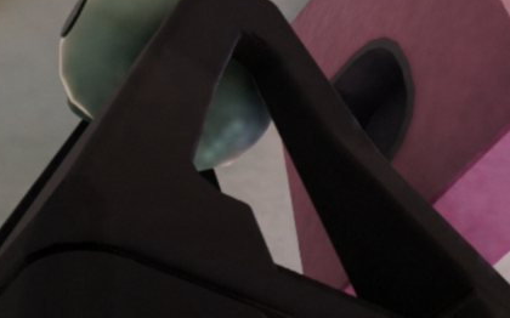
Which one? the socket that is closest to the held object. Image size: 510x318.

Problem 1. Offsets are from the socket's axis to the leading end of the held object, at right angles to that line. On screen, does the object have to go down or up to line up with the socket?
Up
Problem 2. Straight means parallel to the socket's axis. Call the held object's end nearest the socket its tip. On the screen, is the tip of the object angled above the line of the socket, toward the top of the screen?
No
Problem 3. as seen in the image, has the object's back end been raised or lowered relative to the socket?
it's been raised.
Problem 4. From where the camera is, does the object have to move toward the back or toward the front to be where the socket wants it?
back
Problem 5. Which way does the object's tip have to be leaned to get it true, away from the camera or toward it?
Away
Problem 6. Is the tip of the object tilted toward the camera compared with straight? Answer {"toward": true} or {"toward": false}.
{"toward": true}
